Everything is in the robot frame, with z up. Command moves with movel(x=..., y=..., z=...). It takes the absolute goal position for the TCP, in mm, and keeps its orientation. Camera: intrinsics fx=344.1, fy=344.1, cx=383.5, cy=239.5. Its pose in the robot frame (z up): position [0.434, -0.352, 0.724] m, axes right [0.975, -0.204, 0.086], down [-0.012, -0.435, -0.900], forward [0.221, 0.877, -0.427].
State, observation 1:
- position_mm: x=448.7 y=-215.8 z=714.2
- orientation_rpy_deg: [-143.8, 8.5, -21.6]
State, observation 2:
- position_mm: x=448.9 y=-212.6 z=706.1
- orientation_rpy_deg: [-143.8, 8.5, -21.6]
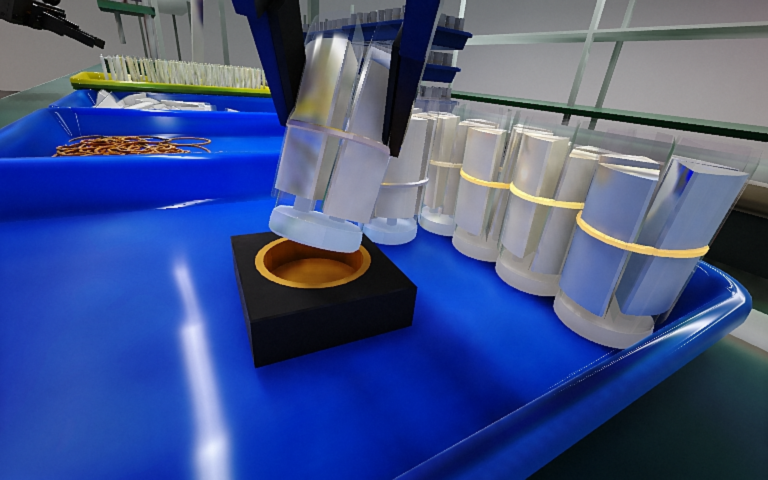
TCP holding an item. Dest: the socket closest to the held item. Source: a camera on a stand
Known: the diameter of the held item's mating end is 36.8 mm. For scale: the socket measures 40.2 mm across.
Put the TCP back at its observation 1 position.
movel(x=448.7, y=-215.8, z=714.2)
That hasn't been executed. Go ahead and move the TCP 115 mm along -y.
movel(x=448.9, y=-327.6, z=706.1)
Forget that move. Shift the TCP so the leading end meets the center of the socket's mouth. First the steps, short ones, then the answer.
Now at x=448.9 y=-212.6 z=706.1
Move by x=0.2 y=-0.4 z=-7.7
x: 448.9 + 0.2 = 449.1
y: -212.6 - 0.4 = -213.0
z: 706.1 - 7.7 = 698.4
Answer: movel(x=449.1, y=-213.0, z=698.4)
